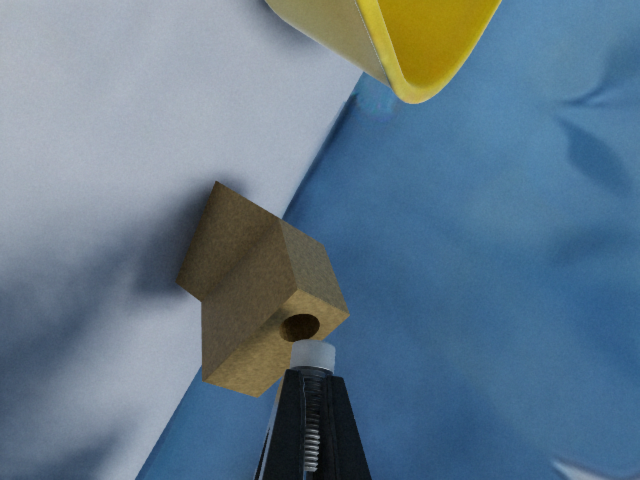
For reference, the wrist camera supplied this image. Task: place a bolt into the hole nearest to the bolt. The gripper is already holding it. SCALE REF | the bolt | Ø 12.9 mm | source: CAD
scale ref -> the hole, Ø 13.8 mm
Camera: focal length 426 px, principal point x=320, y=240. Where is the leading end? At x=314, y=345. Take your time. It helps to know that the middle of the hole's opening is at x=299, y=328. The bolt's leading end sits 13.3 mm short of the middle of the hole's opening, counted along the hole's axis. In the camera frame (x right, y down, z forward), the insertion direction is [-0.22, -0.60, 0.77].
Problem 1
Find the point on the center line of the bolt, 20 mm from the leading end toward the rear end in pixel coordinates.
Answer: x=307, y=416

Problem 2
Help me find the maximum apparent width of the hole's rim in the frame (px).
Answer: 42 px

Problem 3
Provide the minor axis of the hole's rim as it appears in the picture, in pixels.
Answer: 27 px

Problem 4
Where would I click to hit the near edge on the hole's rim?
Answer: x=295, y=314

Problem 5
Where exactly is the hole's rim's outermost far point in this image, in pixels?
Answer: x=302, y=341

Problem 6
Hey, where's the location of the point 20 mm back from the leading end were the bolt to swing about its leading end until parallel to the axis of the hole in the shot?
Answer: x=330, y=405

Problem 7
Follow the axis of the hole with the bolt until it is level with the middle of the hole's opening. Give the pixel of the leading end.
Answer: x=305, y=312

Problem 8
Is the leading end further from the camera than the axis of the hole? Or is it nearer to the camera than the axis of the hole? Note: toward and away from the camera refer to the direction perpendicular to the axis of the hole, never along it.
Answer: nearer

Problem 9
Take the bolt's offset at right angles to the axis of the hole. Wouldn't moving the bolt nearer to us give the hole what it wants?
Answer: No

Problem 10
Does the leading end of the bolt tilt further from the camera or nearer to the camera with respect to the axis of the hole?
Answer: nearer

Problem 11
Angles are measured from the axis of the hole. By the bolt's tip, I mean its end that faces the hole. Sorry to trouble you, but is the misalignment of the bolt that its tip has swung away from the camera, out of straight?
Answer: No

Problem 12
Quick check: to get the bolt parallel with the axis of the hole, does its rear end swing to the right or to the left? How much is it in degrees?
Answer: right, 20 deg

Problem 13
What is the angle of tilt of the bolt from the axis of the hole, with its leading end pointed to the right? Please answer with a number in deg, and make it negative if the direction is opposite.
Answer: 20
